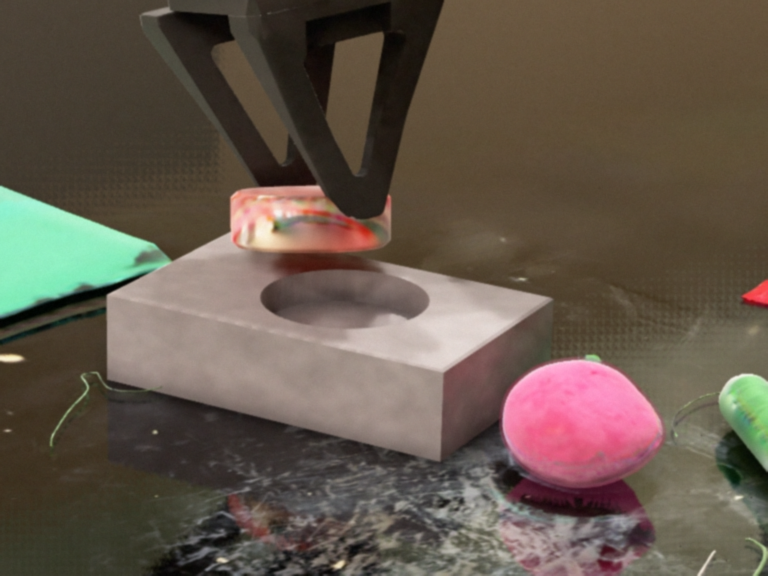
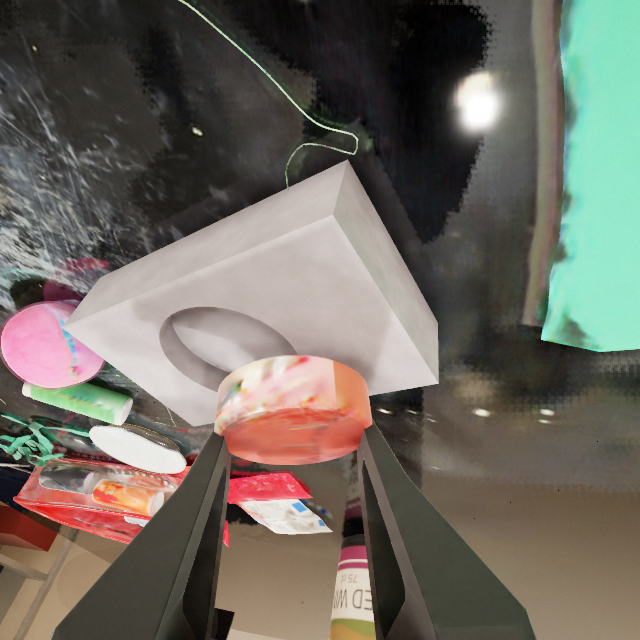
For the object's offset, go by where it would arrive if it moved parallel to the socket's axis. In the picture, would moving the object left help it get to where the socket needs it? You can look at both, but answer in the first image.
No
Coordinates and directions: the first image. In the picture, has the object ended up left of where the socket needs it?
Yes
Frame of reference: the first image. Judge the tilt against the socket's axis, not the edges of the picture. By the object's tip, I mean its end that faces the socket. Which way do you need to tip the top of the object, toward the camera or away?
toward
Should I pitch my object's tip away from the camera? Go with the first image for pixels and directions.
Yes.
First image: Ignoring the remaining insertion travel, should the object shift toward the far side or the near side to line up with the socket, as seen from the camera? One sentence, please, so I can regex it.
It should shift toward the near side.
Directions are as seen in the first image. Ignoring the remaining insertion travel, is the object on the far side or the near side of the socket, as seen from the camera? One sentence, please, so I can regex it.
It is on the far side.
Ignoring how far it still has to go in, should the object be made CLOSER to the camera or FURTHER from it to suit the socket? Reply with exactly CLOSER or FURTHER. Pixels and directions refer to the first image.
CLOSER
